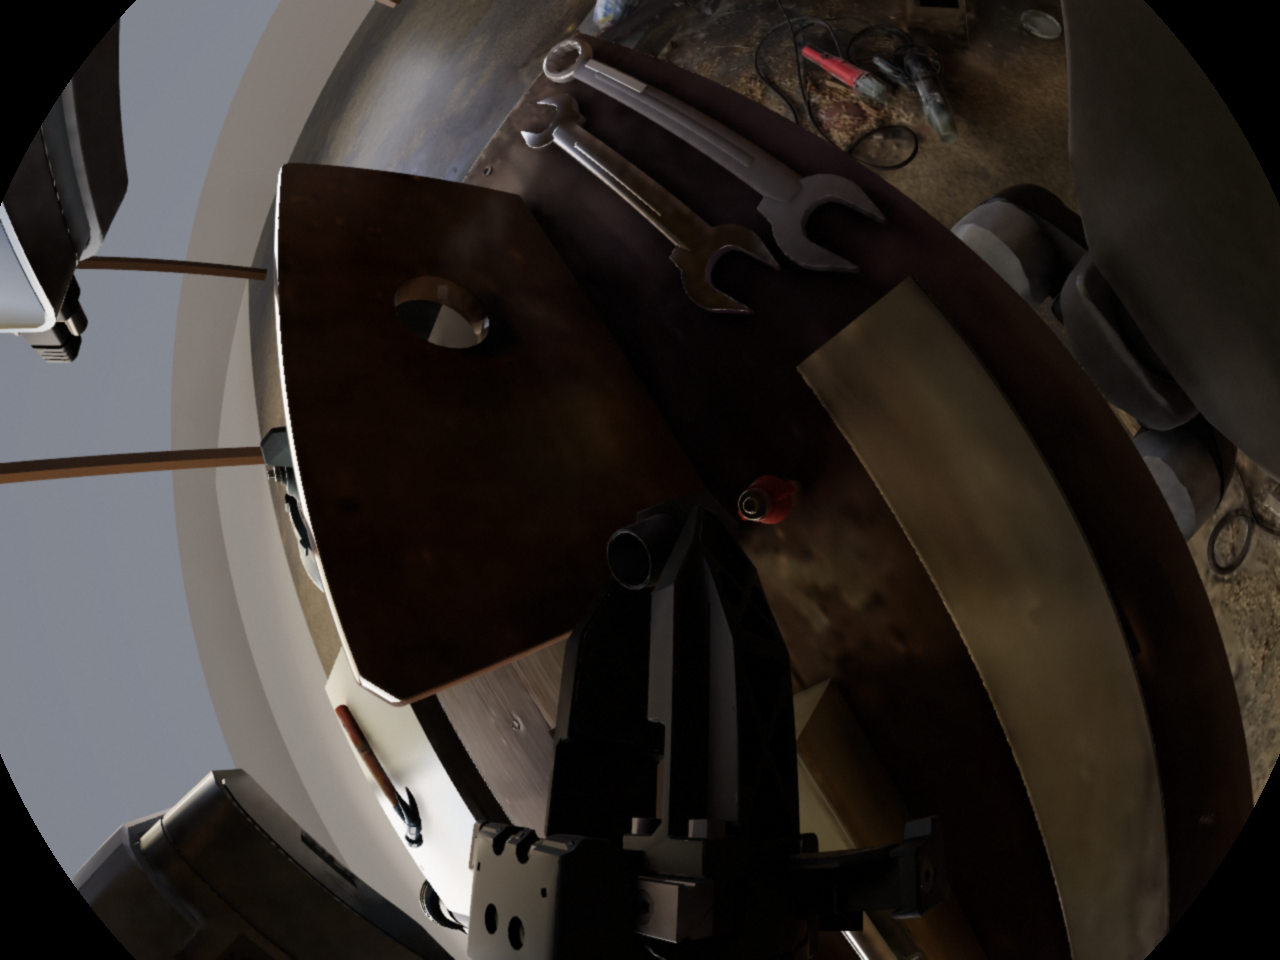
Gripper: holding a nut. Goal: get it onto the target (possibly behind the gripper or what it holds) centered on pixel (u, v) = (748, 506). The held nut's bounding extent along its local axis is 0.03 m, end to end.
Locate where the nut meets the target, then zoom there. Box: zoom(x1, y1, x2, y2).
zoom(590, 460, 770, 640)
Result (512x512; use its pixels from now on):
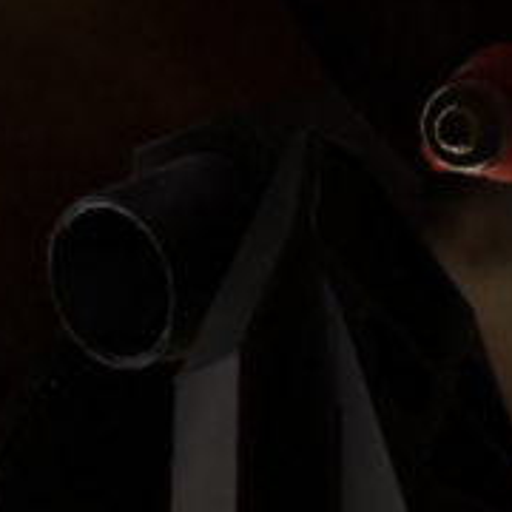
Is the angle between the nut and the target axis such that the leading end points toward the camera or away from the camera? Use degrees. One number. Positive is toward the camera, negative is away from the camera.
+7
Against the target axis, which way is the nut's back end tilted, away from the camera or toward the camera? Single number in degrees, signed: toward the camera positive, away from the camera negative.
-7
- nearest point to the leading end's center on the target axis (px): [324, 169]
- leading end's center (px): [318, 211]
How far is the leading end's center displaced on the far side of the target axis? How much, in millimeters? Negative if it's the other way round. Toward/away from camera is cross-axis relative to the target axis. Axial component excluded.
+2.0
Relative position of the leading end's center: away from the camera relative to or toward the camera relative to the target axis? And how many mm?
away, 2.0 mm
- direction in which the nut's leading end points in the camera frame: [0.66, -0.11, 0.74]
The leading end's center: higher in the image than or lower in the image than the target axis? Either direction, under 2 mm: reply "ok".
lower
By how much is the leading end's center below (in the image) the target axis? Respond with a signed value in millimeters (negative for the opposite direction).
+3.7
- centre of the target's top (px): [451, 130]
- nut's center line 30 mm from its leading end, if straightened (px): [143, 271]
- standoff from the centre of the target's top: 33.4 mm
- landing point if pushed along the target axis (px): [446, 165]
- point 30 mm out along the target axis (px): [339, 165]
